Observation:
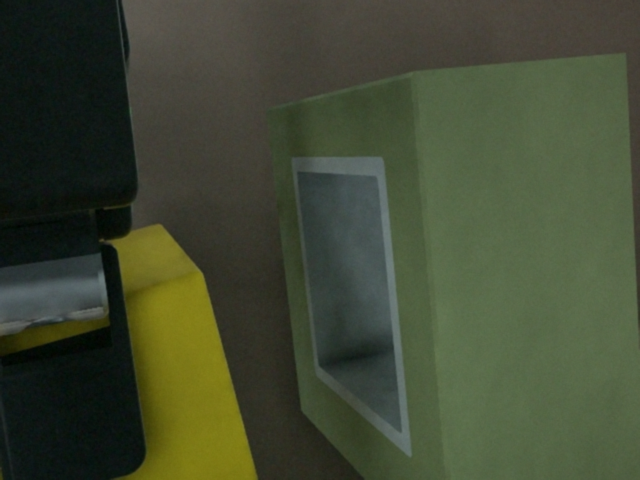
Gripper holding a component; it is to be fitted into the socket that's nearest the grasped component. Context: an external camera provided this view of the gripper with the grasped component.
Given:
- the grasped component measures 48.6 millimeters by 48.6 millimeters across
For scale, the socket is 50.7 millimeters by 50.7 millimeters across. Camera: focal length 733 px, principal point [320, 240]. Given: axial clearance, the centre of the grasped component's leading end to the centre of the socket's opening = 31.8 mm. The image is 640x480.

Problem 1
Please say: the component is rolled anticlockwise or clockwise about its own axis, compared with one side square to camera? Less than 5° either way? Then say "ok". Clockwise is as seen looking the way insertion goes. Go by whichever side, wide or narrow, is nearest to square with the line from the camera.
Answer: Clockwise
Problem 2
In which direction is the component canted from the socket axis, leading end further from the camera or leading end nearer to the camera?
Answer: Nearer
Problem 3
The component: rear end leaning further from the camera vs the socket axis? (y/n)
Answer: Yes
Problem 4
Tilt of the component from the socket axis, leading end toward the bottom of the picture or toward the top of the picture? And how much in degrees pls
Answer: 8° up
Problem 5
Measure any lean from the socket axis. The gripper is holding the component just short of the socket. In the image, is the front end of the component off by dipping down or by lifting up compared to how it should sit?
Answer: up
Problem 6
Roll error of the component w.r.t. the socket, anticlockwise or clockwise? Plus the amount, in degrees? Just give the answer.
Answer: 5° clockwise
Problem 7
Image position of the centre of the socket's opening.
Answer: [343, 287]
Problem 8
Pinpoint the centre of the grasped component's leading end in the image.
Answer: [209, 352]
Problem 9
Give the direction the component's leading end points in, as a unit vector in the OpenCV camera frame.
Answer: [0.92, -0.28, 0.28]
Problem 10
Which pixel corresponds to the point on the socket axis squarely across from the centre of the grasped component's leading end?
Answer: [201, 312]
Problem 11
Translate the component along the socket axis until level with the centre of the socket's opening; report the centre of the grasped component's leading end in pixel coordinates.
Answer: [351, 324]
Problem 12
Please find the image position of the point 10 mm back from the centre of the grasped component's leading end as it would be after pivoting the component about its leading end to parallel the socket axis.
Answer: [160, 362]
